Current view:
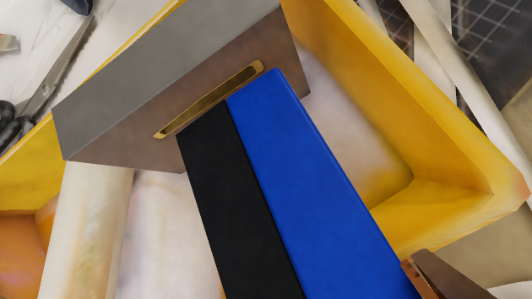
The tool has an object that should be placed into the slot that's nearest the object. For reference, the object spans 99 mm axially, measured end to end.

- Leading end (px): (223, 103)
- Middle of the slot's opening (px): (205, 102)
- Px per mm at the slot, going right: 2.4
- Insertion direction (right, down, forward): [-0.44, -0.85, 0.29]
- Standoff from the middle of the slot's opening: 9.2 mm
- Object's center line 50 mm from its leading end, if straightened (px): (286, 228)
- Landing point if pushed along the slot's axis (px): (214, 84)
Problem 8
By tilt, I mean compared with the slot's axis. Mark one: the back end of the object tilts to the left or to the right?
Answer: left
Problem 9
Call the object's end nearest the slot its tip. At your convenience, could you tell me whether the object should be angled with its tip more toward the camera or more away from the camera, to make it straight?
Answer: Toward
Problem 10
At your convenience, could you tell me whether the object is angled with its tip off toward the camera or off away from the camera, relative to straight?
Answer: Away
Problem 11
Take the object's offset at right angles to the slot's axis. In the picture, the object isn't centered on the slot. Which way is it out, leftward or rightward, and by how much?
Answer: Rightward, 6.5 mm
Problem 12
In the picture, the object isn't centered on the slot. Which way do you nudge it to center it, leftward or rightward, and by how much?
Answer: Leftward, 6.5 mm
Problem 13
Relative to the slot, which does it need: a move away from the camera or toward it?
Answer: away
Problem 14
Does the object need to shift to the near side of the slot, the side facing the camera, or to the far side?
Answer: far
